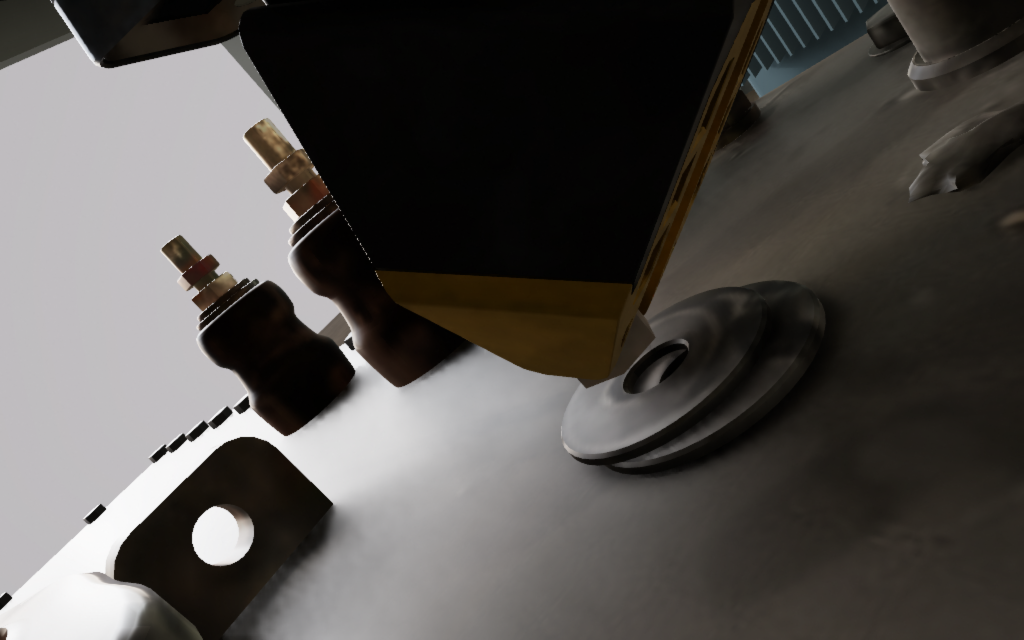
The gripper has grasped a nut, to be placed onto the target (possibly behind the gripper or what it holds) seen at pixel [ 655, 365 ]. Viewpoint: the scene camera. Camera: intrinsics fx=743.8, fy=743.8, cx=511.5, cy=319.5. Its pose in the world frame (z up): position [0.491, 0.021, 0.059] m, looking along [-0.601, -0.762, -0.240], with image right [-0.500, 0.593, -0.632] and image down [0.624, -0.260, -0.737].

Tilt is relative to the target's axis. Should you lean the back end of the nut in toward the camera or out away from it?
away
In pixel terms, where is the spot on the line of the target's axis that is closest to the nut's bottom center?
(638, 344)
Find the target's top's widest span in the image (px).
249 px
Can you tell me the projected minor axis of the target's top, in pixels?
101 px
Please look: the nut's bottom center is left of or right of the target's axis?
Left
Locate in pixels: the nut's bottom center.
(617, 353)
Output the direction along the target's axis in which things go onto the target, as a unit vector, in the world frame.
[0.00, 0.00, -1.00]
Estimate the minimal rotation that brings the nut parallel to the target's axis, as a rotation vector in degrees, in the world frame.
[1, -2, 0]
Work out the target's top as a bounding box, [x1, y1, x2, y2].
[558, 284, 765, 456]
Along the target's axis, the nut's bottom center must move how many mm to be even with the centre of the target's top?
5 mm
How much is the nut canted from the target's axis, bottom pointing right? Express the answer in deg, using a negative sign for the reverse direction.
1
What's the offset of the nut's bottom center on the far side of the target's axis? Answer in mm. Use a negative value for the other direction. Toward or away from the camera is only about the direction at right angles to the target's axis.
3
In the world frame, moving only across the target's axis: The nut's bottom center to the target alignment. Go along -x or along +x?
-x
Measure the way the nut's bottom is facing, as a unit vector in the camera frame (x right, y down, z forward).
[0.64, 0.72, 0.26]
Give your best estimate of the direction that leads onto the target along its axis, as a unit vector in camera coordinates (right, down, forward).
[0.63, 0.74, 0.24]
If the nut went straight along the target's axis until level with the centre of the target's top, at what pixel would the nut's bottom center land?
(634, 374)
